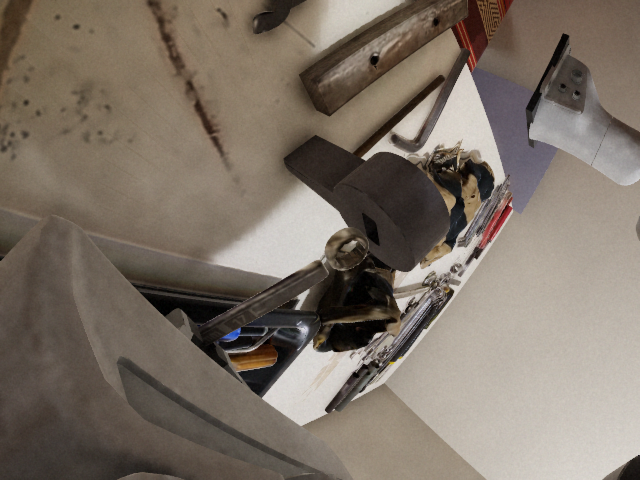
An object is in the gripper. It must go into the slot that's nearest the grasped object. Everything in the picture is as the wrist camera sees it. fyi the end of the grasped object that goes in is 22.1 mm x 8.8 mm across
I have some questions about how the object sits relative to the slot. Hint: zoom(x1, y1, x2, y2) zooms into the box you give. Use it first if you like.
zoom(240, 180, 460, 400)
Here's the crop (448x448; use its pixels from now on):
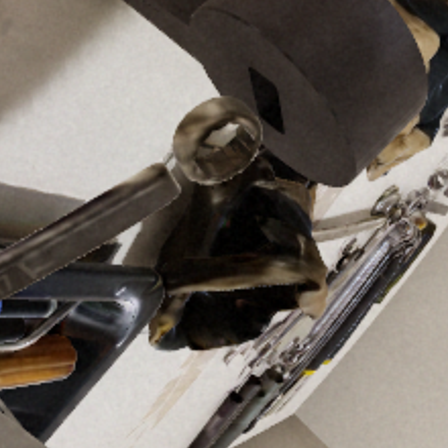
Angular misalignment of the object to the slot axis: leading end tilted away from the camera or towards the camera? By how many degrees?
Towards, 8°
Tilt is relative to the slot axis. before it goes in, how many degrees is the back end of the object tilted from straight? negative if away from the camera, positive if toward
-8°
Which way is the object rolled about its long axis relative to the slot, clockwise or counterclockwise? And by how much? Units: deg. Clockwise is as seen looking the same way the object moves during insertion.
Counterclockwise, 10°
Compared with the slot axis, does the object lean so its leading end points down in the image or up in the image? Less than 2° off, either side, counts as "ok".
Down
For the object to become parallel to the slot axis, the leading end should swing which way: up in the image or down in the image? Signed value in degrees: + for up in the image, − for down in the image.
10
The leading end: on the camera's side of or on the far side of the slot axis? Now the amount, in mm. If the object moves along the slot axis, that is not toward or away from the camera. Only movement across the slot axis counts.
Camera's side, 5.5 mm
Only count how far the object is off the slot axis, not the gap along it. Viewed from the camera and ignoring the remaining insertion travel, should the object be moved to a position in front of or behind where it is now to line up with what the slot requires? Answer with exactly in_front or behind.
behind
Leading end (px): (255, 116)
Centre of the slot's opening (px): (267, 102)
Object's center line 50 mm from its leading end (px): (79, 224)
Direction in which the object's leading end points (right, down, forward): [0.85, -0.52, 0.04]
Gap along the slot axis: 6.7 mm
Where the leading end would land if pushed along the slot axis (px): (274, 99)
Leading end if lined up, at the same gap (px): (248, 118)
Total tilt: 13°
